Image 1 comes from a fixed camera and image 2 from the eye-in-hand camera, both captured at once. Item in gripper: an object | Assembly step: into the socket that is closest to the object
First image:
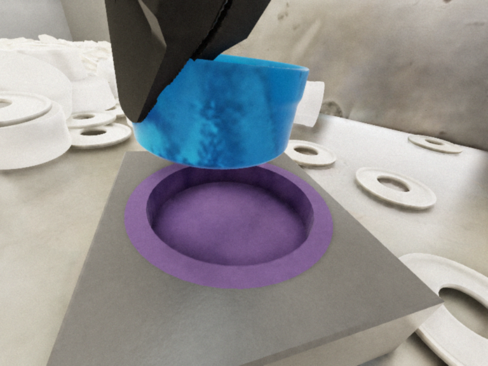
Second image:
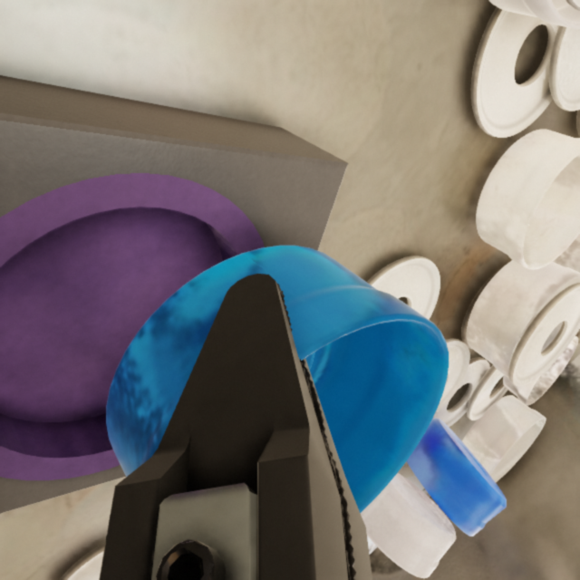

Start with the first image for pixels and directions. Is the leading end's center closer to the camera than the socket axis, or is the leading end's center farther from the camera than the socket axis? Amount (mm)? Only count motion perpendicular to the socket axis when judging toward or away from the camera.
15.4 mm farther

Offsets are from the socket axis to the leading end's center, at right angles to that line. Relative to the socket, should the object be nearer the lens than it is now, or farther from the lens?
Nearer

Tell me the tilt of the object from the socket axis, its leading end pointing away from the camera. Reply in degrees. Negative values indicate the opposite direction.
0.1

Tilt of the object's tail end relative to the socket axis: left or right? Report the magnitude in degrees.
0.5 degrees right
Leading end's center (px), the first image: (214, 138)
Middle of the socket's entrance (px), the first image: (233, 197)
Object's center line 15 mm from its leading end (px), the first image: (216, 98)
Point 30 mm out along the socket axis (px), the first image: (240, 119)
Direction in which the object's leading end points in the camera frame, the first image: [-0.11, 0.85, 0.52]
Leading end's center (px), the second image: (240, 364)
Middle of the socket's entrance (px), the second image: (123, 343)
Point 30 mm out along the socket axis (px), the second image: (190, 442)
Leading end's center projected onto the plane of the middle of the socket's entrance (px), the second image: (199, 318)
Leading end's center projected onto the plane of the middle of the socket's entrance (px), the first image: (213, 176)

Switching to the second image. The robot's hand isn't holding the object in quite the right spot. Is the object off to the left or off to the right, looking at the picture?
It's off to the right.

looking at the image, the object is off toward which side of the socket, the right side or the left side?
the right side
